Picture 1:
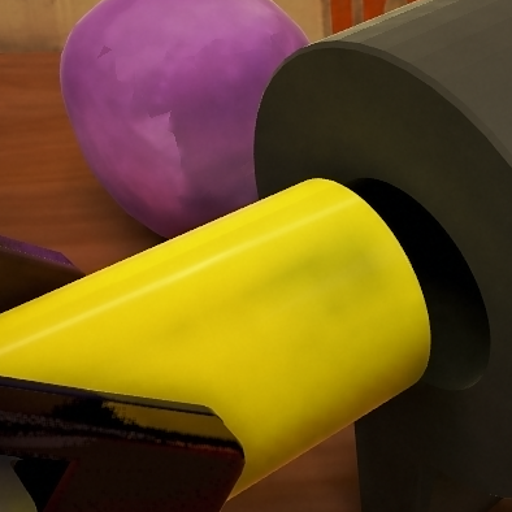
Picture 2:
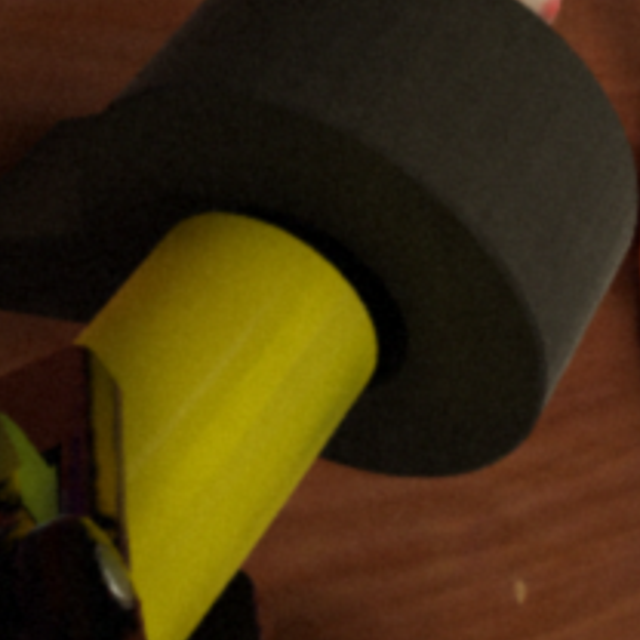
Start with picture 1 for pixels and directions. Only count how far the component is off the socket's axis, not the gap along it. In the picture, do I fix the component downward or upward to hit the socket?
Fix it downward in the picture.
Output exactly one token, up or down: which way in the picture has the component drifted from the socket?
up
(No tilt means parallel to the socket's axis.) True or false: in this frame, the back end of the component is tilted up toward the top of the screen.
True
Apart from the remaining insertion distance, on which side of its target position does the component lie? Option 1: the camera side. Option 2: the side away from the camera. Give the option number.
2
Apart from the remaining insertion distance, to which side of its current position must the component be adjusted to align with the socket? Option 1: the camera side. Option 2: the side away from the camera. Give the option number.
1
